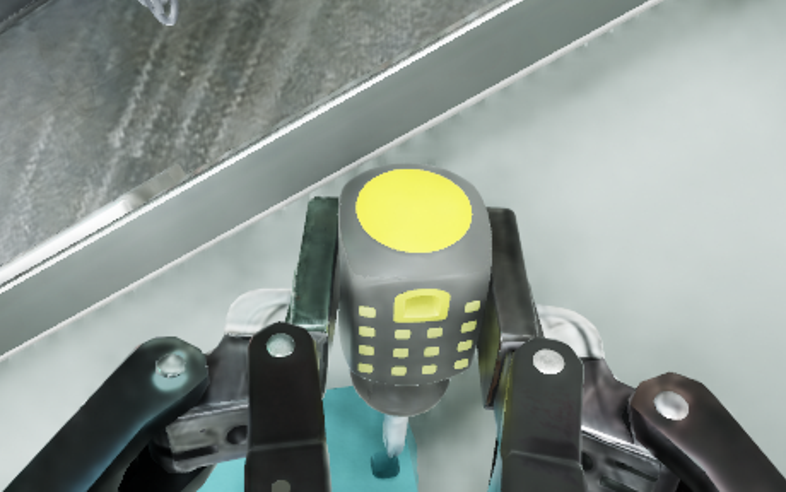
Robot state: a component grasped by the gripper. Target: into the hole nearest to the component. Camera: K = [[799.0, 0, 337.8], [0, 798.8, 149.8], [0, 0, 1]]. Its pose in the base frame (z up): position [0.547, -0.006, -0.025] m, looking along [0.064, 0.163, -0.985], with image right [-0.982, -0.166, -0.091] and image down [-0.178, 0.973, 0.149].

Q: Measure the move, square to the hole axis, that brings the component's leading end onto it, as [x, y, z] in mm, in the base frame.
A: [1.8, 1.6, 1.9]
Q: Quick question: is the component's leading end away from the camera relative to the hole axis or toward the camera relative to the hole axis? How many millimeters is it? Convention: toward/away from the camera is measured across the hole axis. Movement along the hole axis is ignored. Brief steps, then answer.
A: Leading end at [392, 453], hole at [385, 464]
Gap along the axis ≈ 1.9 mm
Pushed straight in, it lands at [392, 457]
Its miss has a component of 7.5 px away from the camera
Scale that way ≈ 3.51 px/mm
Offset = 7.5 / 3.51 = 2.1 mm
Answer: away, 2.1 mm
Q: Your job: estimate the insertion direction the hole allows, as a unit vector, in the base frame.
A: [-0.15, 0.82, -0.55]
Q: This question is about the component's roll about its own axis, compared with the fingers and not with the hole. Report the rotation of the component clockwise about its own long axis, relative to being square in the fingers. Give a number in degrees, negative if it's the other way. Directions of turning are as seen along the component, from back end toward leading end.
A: -17
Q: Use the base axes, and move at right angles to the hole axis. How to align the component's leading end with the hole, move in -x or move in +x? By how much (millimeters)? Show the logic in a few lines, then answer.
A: Move right ≈ -2.1 mm, along [-0.98, -0.20, -0.04]
Move away from the camera ≈ -2.1 mm, along [0.15, -0.53, -0.84]
x: -2.1 × -0.98 + -2.1 × 0.15 = 1.7 mm
Answer: +x, 1.7 mm
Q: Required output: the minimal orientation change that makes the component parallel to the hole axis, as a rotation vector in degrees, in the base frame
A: [1, 2, 3]
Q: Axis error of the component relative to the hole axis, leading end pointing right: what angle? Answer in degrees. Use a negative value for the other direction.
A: -3
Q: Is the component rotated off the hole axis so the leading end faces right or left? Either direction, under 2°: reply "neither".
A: left
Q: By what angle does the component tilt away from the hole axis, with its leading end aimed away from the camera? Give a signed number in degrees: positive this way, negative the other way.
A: +1
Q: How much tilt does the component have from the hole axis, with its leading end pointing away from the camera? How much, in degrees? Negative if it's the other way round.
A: +1
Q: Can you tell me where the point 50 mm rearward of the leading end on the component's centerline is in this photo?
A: [401, 349]
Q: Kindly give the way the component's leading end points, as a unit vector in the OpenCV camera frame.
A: [0.00, 0.73, 0.68]
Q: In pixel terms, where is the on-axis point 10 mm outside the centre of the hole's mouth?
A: [384, 446]
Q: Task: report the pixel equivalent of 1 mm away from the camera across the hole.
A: 3.5
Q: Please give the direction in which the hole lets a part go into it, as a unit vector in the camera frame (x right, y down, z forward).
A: [0.06, 0.75, 0.66]
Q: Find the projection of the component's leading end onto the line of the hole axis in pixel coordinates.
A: [384, 461]
